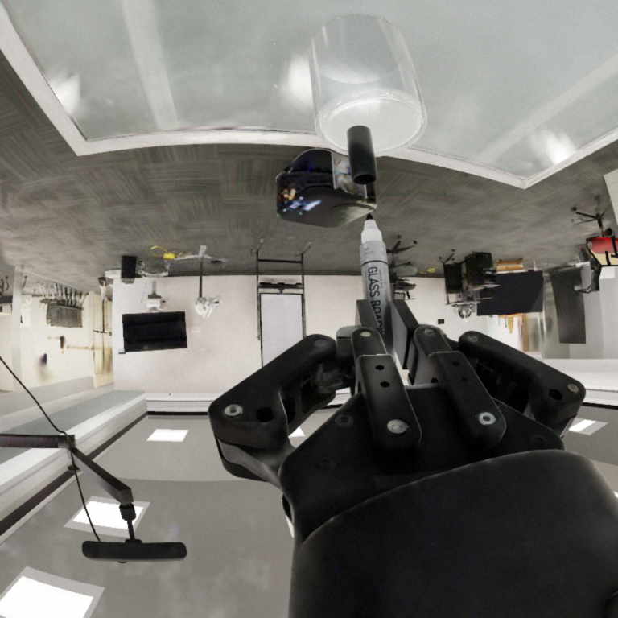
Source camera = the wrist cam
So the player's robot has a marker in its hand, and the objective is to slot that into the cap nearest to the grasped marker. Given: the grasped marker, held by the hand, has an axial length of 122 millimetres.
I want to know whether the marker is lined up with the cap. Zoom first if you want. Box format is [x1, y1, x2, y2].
[310, 150, 440, 280]
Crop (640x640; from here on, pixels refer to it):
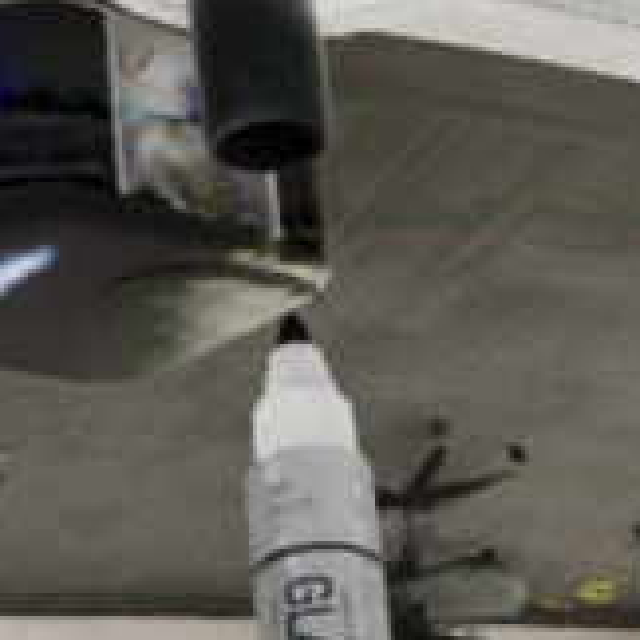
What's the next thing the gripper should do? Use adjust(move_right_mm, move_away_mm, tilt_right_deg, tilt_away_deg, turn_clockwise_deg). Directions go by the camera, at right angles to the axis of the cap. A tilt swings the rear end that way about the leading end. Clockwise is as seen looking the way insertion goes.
adjust(-0.4, -9.8, -1, 13, 0)
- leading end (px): (290, 315)
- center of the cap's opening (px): (269, 145)
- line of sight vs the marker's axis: 55°
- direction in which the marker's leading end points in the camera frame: [-0.01, -0.95, 0.31]
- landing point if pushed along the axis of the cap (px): (275, 179)
